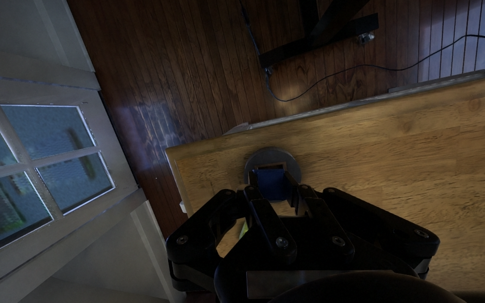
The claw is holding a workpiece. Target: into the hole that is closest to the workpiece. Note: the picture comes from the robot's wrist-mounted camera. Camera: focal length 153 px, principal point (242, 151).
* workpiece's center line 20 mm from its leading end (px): (270, 184)
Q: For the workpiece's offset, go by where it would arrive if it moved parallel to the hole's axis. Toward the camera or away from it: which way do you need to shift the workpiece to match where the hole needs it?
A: Away
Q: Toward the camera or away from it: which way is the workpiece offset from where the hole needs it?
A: Toward
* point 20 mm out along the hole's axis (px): (273, 185)
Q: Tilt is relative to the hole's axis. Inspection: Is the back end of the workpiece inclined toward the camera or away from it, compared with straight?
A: The back end is inclined 20° toward the camera.
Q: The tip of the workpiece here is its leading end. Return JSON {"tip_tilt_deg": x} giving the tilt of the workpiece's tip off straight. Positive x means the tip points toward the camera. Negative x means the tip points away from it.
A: {"tip_tilt_deg": -20}
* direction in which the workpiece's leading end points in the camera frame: [-0.02, 0.12, 0.99]
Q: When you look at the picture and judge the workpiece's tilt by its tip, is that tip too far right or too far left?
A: The tip is too far left.
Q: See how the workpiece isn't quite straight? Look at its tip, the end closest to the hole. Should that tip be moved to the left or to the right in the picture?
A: Right
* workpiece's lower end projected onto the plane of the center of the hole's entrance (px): (265, 176)
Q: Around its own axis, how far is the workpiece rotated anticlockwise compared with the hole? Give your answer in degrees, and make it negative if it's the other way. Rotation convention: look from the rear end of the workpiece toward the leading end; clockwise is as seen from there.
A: -8
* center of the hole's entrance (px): (272, 178)
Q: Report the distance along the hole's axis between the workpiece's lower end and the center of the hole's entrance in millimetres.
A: Can't tell exactly at this size: about 3 to 24 mm. A closer look would help.
